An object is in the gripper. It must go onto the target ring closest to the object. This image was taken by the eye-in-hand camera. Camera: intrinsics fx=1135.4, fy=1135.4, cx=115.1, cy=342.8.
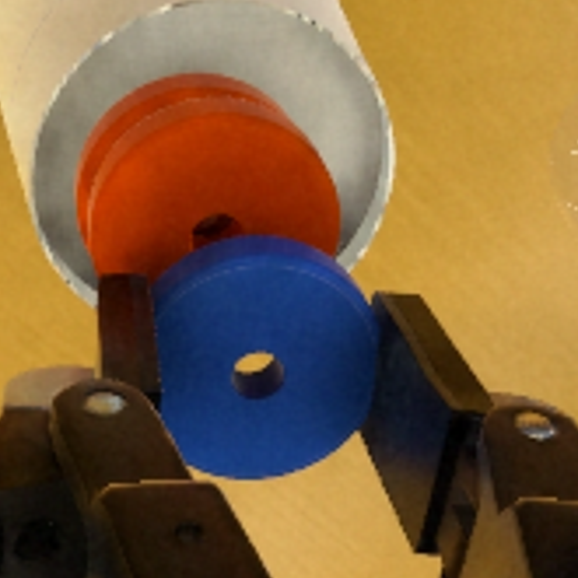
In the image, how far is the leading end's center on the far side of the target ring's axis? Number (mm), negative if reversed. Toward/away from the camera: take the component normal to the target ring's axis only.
18
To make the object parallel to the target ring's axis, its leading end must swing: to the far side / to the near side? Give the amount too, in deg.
Near side, 5°
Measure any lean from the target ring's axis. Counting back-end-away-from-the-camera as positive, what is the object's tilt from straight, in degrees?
-5 degrees
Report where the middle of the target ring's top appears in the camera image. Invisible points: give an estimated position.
[217, 239]
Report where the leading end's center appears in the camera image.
[248, 345]
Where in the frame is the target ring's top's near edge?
[180, 126]
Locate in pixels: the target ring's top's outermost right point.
[339, 198]
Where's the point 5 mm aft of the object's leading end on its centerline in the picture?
[253, 361]
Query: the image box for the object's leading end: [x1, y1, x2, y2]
[126, 231, 370, 449]
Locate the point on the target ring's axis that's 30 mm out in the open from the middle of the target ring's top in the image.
[252, 346]
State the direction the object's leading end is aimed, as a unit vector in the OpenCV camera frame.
[-0.03, -0.45, 0.89]
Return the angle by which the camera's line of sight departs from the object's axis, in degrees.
28°
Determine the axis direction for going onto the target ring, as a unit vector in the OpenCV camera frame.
[-0.07, -0.52, 0.85]
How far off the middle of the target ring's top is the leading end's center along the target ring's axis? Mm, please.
3 mm
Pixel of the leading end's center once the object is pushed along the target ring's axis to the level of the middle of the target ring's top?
[245, 335]
